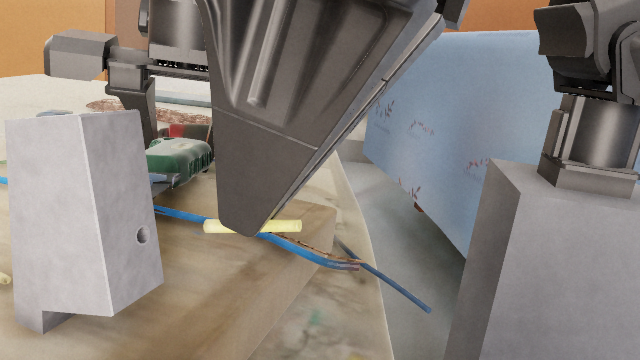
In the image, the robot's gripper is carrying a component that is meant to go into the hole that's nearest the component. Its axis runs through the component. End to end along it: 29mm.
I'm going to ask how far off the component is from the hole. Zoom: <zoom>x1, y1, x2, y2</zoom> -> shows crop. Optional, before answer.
<zoom>60, 110, 300, 350</zoom>
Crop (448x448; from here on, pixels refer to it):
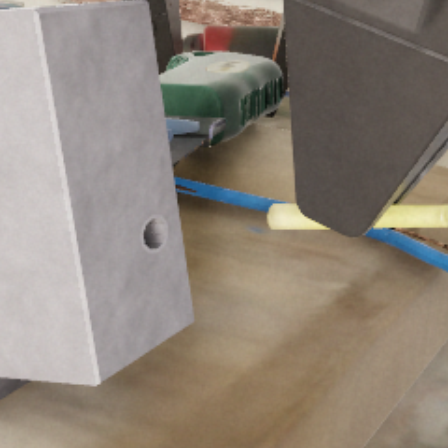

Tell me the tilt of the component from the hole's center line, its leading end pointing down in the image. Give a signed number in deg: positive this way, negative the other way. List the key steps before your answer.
Leading end at [274, 216]
20 mm back along its center line: [393, 216]
If it were straight, that would be at [393, 218]
The difference has a component of 2.3 px up in the image
At about 6.81 px/mm, that's 2.3 / 6.81 = 0.3 mm
Its tail end leans asin(0.3 / 20) = 1° that way, so its leading end points down in the image
=> 1

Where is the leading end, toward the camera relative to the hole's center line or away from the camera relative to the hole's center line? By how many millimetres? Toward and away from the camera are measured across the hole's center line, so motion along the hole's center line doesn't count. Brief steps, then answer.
Leading end at [274, 216], hole at [154, 233]
Gap along the axis ≈ 17.0 mm
Pushed straight in, it lands at [181, 214]
Its miss has a component of 25.6 px away from the camera
Scale that way ≈ 4.14 px/mm
Offset = 25.6 / 4.14 = 6.2 mm
=> Away, 6.2 mm

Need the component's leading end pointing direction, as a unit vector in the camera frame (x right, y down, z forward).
[-0.95, 0.03, 0.31]

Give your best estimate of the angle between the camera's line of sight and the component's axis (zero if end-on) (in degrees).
59°
